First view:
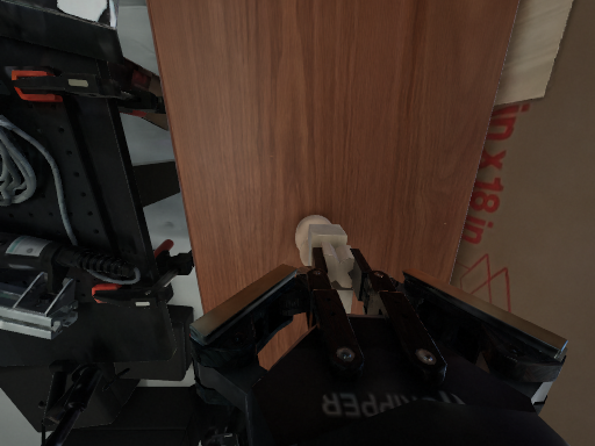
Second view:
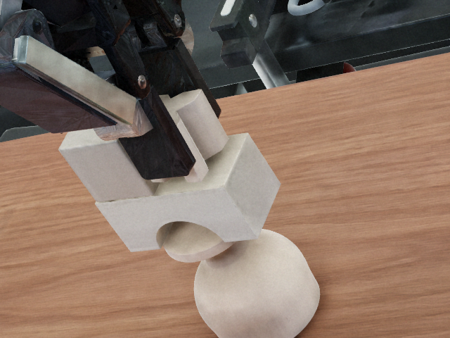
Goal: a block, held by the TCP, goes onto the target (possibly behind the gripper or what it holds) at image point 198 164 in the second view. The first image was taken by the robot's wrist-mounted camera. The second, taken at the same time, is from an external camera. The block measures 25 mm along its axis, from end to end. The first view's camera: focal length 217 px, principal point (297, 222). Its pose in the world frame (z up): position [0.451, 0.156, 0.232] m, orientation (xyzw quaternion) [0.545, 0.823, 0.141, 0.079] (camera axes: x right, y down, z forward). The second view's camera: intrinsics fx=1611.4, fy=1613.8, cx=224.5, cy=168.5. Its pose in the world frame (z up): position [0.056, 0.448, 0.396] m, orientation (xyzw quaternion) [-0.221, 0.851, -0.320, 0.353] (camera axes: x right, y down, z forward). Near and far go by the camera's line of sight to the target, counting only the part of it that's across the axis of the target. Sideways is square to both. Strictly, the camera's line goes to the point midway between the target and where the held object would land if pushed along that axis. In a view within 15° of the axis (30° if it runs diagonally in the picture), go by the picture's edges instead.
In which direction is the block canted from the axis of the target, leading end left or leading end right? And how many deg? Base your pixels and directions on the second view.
Left, 3 deg
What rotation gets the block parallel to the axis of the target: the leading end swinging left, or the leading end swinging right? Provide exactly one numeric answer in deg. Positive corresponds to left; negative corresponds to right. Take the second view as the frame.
-3
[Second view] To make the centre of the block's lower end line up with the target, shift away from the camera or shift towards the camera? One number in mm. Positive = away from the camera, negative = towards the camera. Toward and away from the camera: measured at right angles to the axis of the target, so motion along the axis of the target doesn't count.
2.4
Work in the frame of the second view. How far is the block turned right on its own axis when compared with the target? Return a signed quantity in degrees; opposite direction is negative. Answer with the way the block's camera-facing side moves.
-6
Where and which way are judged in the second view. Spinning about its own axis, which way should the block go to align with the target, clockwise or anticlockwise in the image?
It should go anticlockwise.
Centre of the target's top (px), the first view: (328, 254)
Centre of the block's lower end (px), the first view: (332, 256)
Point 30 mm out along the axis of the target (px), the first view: (335, 273)
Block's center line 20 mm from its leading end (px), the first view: (336, 268)
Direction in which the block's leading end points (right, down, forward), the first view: [0.02, -0.28, 0.96]
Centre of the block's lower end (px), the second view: (190, 160)
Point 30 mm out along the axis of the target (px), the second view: (160, 106)
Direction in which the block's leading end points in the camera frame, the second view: [0.41, 0.73, 0.54]
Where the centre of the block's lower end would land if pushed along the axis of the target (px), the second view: (196, 169)
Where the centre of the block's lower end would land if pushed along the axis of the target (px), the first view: (331, 254)
